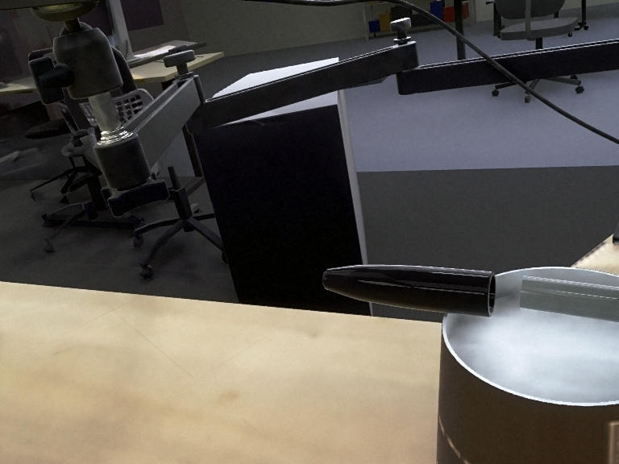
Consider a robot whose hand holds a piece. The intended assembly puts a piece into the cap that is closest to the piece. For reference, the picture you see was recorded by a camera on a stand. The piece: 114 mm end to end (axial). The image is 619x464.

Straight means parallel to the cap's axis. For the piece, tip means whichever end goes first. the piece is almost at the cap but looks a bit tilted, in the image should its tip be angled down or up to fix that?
its tip should be angled down.
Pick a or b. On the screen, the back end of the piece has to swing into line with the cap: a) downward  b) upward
b
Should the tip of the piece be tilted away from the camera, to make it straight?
Yes
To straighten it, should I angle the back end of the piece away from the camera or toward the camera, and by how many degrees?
Toward the camera, 3 degrees
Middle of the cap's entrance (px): (492, 294)
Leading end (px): (521, 291)
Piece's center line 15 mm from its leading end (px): (583, 299)
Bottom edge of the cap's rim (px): (490, 313)
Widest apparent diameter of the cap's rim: 38 px
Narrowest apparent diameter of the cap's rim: 6 px
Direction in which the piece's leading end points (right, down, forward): [-0.91, -0.10, 0.41]
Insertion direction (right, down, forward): [-0.89, -0.05, 0.45]
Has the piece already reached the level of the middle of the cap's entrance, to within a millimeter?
No
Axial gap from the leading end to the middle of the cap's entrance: 7.7 mm
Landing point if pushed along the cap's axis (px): (492, 288)
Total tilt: 4°
